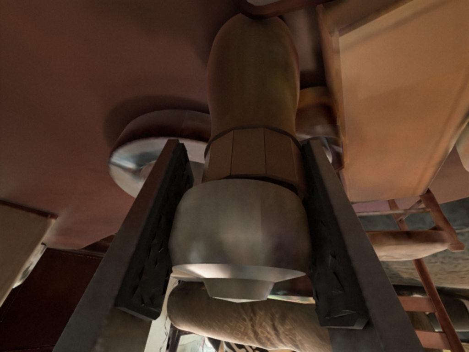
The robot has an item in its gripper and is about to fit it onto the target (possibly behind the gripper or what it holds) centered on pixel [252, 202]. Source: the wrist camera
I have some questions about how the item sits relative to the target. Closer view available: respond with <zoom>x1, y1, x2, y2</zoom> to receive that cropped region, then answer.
<zoom>160, 132, 380, 352</zoom>
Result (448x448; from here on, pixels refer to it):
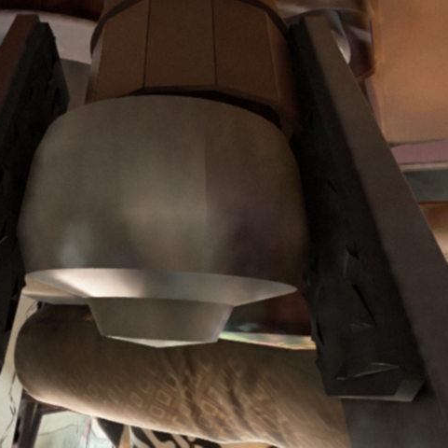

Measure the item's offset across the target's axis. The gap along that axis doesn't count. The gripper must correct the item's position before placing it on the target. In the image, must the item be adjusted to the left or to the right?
To the right

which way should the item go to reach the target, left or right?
right

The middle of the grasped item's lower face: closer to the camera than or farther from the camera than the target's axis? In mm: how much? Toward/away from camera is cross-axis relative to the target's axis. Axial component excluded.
Farther, 1.5 mm

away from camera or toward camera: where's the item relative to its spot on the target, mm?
away from camera, 1.5 mm

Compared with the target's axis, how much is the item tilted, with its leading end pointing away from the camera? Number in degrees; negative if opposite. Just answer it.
-1

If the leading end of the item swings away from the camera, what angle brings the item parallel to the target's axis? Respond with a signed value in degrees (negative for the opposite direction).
+1
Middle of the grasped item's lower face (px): (164, 155)
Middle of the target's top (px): (188, 143)
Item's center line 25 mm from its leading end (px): (158, 328)
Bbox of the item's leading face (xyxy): [42, 94, 289, 191]
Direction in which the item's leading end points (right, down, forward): [0.05, -0.85, 0.53]
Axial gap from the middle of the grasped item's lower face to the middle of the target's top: 1.7 mm
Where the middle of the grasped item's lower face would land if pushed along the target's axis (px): (164, 146)
